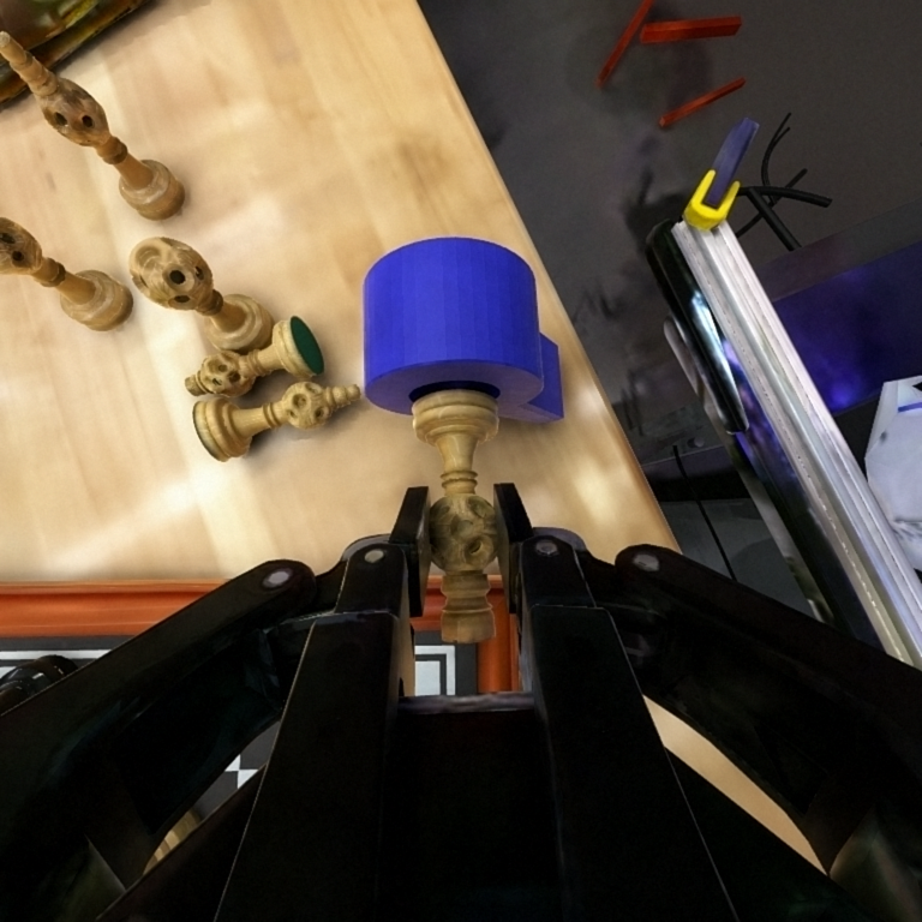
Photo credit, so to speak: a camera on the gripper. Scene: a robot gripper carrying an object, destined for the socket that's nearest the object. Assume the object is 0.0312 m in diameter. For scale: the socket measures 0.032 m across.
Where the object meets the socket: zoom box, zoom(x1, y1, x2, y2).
zoom(280, 330, 660, 710)
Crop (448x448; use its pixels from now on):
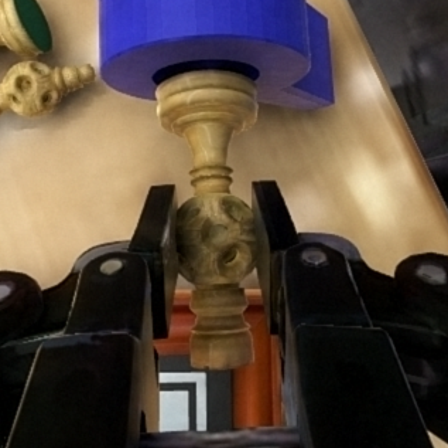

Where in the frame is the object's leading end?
(206, 94)

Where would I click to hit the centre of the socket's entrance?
(205, 78)

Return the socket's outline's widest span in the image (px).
108 px

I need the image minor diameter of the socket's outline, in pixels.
33 px

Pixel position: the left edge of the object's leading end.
(155, 96)

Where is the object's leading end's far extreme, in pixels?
(207, 113)

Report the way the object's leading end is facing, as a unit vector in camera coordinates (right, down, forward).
[-0.05, -0.96, 0.28]

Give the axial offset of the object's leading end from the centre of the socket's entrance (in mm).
4 mm

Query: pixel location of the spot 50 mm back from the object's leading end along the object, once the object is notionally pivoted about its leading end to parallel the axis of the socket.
(214, 261)

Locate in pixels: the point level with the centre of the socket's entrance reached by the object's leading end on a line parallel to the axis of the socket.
(206, 82)

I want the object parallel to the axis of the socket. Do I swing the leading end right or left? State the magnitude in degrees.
0°

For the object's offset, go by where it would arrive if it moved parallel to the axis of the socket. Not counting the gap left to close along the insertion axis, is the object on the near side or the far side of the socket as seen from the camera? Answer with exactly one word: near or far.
far

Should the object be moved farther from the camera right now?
No

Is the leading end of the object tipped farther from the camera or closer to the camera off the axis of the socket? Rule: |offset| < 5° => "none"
farther

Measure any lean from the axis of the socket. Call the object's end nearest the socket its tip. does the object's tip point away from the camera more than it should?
yes
